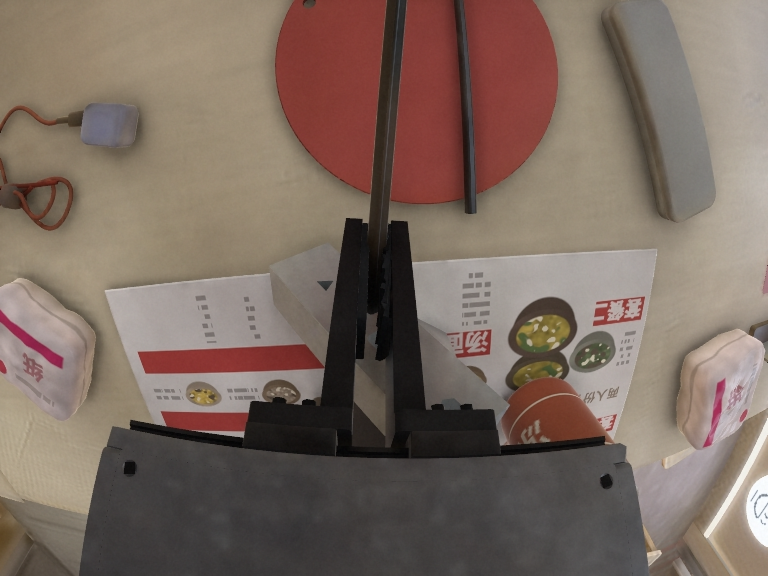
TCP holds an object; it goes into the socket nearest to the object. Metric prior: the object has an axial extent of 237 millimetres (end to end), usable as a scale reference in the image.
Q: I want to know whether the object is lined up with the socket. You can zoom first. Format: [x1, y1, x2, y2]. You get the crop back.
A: [290, 240, 430, 380]
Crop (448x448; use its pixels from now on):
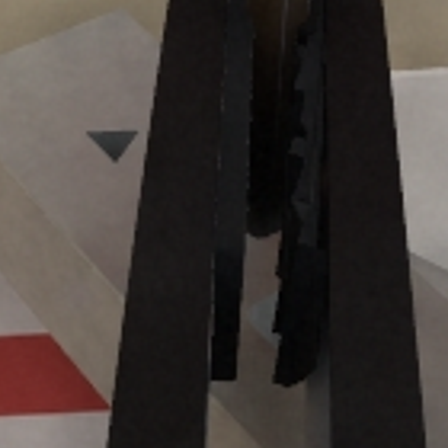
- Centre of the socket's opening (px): (290,319)
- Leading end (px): (261,221)
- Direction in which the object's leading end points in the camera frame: [-0.08, 0.82, 0.56]
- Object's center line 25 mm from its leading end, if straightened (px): (277,67)
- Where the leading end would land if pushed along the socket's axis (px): (253,297)
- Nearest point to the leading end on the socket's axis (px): (301,243)
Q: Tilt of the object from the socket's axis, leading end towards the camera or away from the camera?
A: Towards
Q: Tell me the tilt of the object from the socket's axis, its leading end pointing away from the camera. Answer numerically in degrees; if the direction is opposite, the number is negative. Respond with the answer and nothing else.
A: -7
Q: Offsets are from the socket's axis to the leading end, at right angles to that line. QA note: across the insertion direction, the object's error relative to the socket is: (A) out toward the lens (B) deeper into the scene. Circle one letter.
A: B
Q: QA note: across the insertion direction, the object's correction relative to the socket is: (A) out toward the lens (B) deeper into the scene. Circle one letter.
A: A
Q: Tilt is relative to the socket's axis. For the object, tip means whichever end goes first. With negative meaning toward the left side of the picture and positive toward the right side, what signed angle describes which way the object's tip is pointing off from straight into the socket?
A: +2°
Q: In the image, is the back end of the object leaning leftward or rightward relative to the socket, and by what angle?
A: Leftward, 2°
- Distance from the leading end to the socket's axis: 6.1 mm
